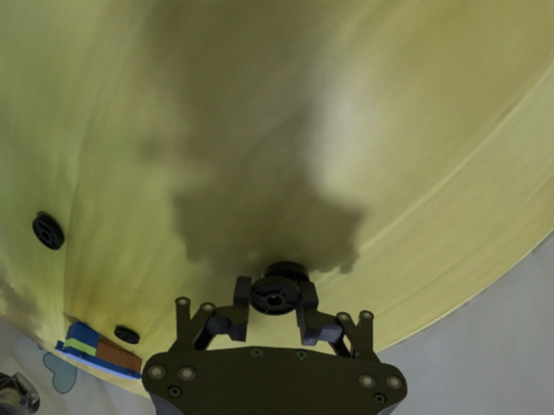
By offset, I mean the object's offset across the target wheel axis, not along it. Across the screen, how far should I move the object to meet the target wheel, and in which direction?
6 mm to the right

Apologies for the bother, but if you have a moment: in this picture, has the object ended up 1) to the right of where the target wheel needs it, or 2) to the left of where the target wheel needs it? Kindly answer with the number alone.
2

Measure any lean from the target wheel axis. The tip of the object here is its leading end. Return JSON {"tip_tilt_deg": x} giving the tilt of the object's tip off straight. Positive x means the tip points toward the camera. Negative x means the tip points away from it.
{"tip_tilt_deg": -5}

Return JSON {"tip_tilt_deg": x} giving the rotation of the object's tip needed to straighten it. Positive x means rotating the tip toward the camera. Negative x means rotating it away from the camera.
{"tip_tilt_deg": 5}
